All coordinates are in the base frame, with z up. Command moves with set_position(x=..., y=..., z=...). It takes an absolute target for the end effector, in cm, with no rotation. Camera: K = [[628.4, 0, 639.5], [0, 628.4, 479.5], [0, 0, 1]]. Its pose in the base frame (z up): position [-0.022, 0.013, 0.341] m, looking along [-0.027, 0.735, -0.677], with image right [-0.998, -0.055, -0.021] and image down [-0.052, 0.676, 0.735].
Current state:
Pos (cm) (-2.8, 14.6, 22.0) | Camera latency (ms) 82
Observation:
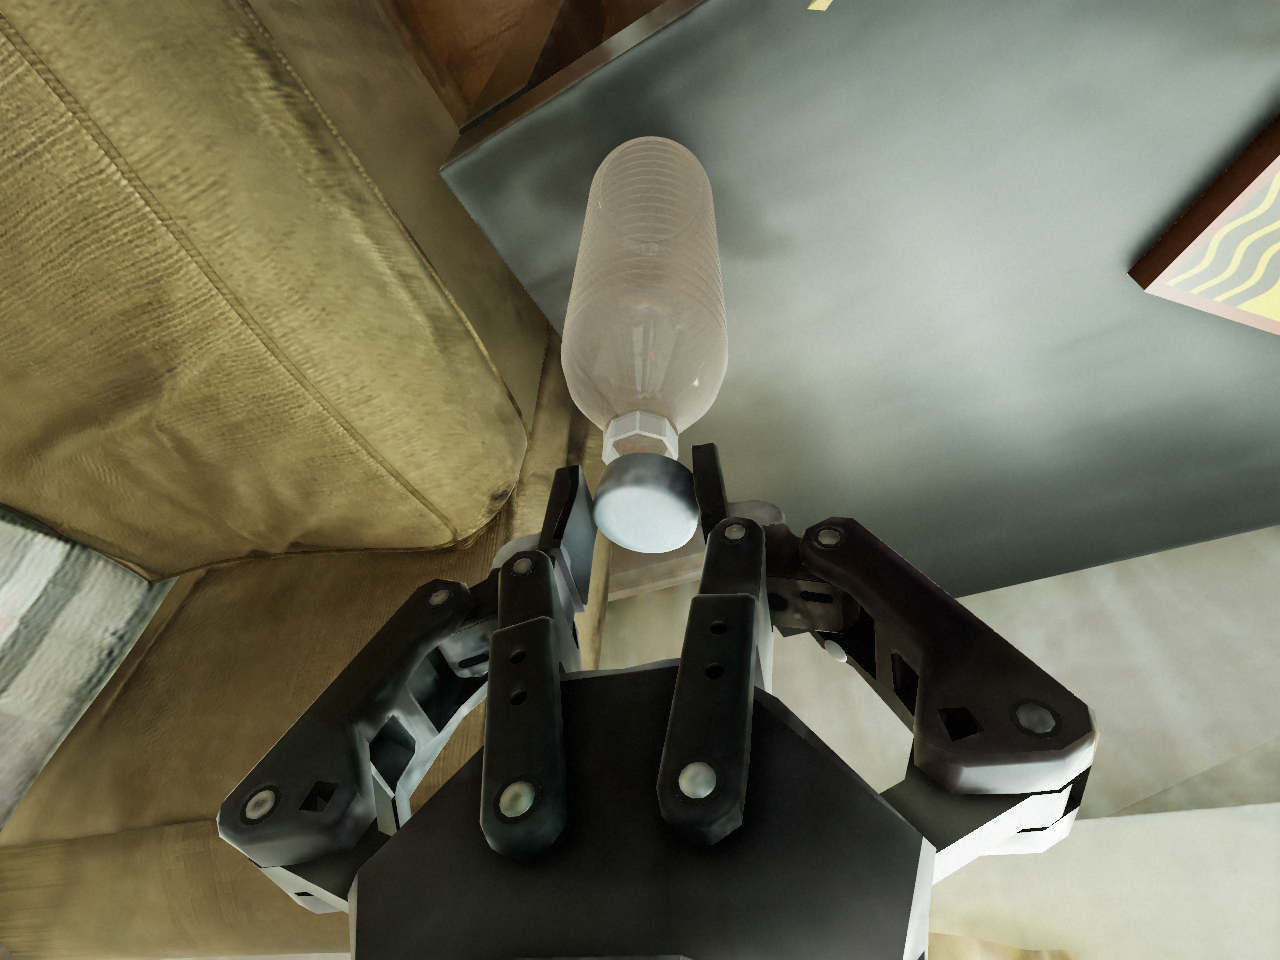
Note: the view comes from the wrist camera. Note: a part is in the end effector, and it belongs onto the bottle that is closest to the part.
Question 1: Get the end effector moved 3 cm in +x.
set_position(x=0.2, y=14.6, z=22.0)
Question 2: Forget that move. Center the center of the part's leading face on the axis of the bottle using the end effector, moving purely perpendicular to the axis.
set_position(x=-2.5, y=15.3, z=22.0)
